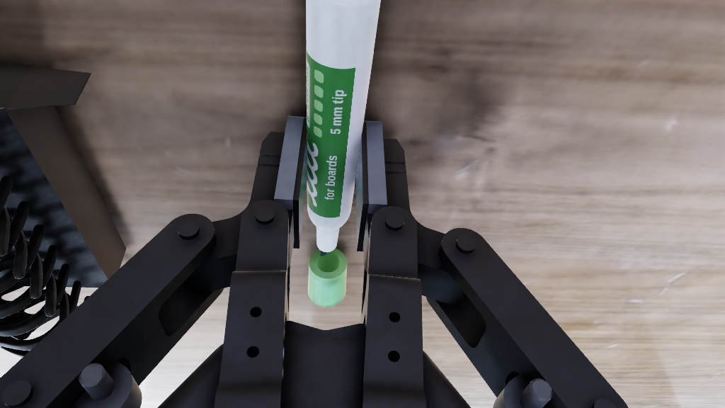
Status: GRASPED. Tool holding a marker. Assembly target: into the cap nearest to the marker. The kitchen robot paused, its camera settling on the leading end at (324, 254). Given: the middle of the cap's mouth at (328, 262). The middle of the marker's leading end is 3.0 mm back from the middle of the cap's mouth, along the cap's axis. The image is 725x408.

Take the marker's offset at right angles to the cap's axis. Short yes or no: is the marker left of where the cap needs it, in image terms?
Yes
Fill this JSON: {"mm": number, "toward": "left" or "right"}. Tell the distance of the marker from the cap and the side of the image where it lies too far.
{"mm": 2, "toward": "left"}
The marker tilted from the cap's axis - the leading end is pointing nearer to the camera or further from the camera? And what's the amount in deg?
0°
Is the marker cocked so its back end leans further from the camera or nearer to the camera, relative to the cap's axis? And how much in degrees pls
0°
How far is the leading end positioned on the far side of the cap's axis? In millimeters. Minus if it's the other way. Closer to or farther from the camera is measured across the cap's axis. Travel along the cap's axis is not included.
2
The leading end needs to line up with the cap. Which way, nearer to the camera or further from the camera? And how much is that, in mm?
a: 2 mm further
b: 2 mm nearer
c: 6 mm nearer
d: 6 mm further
b
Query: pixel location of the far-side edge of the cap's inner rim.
(328, 252)
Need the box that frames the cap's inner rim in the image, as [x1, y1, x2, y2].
[316, 252, 339, 272]
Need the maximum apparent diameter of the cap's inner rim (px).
23 px
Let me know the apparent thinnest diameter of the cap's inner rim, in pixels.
19 px
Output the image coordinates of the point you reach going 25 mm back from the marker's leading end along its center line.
(326, 217)
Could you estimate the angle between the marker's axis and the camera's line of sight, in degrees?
33°
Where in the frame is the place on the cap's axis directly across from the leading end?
(328, 258)
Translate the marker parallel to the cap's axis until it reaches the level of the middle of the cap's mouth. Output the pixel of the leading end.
(324, 258)
